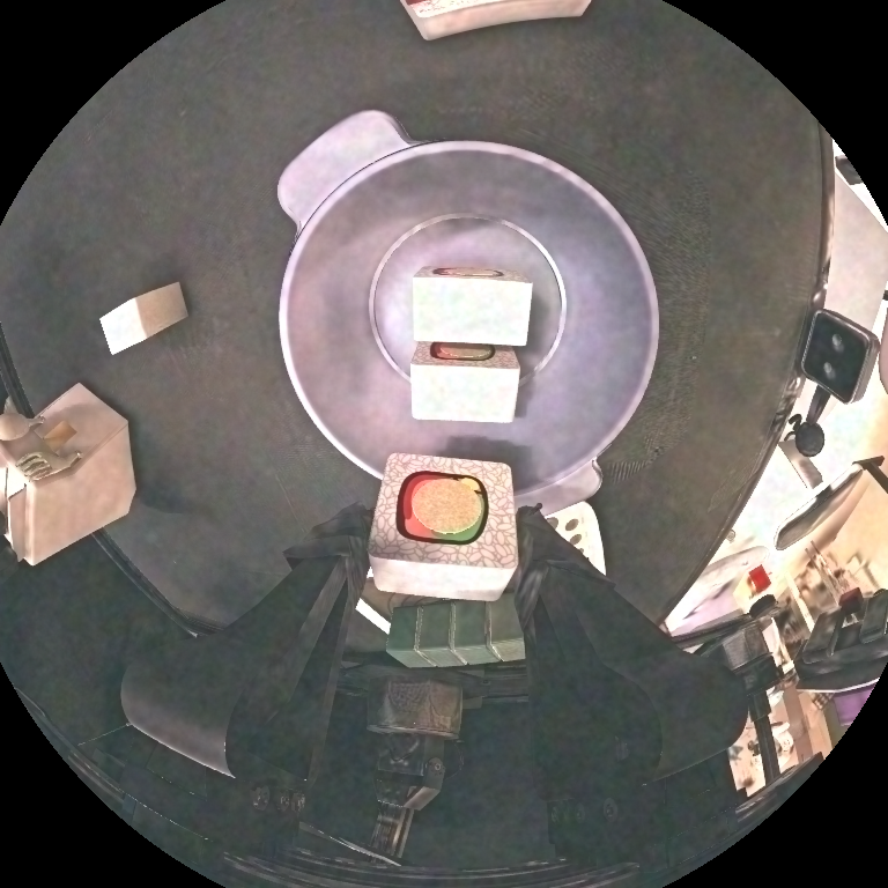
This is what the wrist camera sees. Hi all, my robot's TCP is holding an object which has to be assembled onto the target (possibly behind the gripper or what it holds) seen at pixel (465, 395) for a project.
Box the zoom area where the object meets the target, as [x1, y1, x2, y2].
[300, 380, 610, 690]
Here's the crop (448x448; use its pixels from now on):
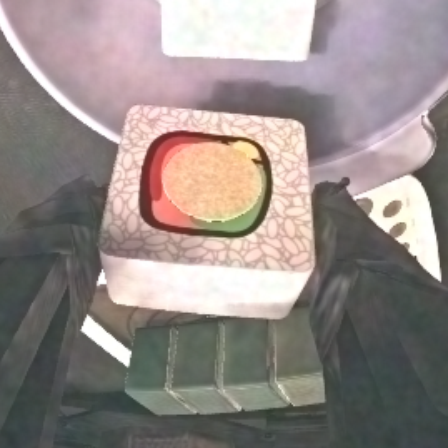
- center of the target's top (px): (238,21)
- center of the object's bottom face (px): (219,65)
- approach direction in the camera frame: [0.06, -0.57, 0.82]
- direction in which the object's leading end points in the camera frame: [0.07, -0.67, 0.74]
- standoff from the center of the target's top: 6 mm
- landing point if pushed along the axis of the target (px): (220,51)
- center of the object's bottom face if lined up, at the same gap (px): (238,34)
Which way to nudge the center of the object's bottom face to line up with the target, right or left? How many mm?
4 mm right
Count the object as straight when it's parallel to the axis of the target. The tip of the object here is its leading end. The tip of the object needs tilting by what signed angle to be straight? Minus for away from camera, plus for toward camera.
-7°
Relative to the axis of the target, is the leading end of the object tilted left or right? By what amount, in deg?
1° right
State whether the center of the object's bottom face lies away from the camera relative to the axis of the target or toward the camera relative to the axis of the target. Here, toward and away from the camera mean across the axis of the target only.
away
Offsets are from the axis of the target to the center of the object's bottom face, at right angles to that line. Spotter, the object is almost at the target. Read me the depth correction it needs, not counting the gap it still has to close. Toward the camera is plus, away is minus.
+9 mm
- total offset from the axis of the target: 10 mm
